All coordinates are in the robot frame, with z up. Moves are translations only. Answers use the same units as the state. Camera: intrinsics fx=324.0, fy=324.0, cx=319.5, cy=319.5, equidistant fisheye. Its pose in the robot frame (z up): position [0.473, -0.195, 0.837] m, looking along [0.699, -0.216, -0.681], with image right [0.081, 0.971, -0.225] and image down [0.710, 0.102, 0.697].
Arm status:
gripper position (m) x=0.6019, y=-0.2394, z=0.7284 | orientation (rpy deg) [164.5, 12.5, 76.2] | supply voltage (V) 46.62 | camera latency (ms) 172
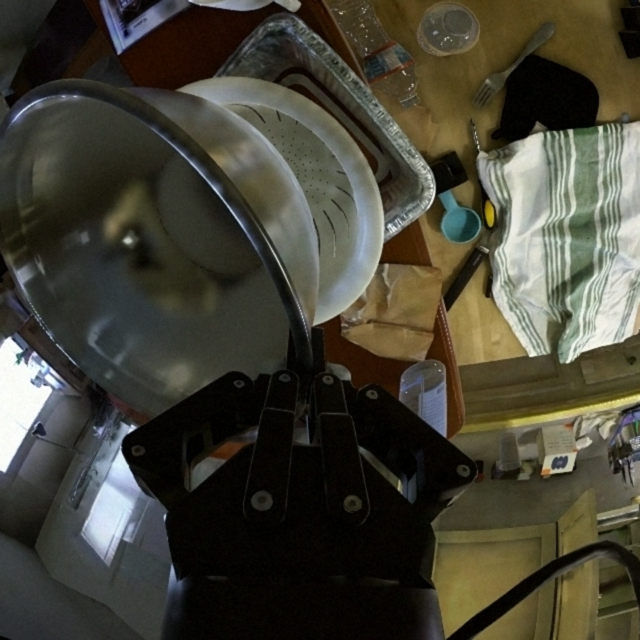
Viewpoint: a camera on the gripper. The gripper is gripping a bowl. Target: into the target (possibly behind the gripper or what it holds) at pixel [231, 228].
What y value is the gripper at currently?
-0.2394
